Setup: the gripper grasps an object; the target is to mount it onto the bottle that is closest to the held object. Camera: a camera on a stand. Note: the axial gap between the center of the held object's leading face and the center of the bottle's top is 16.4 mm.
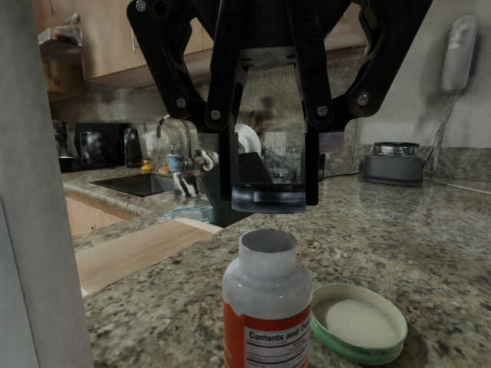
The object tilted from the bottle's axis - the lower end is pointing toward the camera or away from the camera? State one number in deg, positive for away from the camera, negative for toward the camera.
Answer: -12
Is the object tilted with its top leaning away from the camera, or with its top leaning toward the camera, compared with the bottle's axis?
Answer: away
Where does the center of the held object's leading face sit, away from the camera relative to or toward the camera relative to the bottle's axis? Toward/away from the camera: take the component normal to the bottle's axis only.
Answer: away
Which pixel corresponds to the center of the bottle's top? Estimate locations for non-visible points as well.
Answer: [267, 240]
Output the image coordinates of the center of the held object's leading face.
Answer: [268, 209]
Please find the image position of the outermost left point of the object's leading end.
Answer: [232, 208]
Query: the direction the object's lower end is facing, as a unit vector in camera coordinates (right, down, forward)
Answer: [-0.02, 1.00, 0.01]
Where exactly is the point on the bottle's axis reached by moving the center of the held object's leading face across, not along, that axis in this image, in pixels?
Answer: [268, 211]
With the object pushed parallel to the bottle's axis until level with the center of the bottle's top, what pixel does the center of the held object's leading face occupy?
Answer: [267, 237]
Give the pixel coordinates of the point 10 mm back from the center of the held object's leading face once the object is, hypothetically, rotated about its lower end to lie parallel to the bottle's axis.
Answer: [268, 191]
